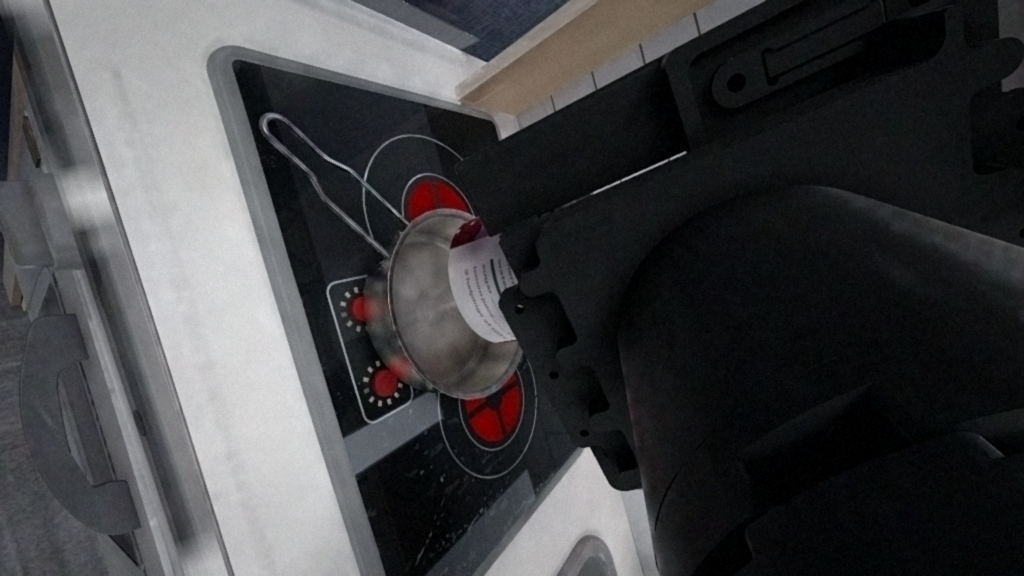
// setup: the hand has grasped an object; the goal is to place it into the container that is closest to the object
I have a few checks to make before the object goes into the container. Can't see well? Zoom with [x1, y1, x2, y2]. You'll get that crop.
[300, 140, 690, 530]
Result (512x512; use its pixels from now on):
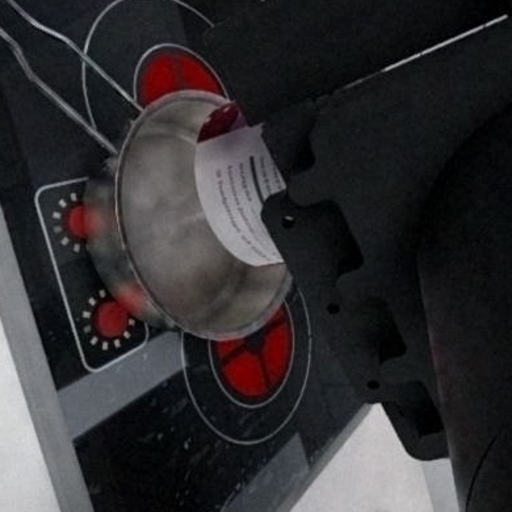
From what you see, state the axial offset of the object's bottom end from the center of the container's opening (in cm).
1.53 cm
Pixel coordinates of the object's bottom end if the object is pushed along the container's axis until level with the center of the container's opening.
(226, 191)
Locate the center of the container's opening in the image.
(223, 210)
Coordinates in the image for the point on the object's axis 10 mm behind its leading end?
(275, 177)
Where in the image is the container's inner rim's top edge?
(192, 94)
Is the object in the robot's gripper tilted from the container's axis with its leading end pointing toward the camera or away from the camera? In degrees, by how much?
Toward, 0.9°
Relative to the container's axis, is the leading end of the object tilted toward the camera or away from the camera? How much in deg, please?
Toward, 0.9°
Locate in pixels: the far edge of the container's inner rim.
(289, 191)
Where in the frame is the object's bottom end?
(254, 183)
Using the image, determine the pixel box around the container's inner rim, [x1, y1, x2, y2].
[121, 95, 294, 333]
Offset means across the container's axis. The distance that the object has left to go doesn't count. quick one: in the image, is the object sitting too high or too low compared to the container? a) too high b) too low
a
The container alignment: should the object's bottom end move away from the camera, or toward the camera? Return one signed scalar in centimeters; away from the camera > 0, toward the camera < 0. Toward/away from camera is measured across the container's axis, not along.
-0.44
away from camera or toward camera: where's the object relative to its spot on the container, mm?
away from camera, 4.4 mm
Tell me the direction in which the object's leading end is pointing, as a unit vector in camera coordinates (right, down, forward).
[-0.79, 0.19, 0.58]
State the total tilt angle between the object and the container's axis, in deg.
1.0°
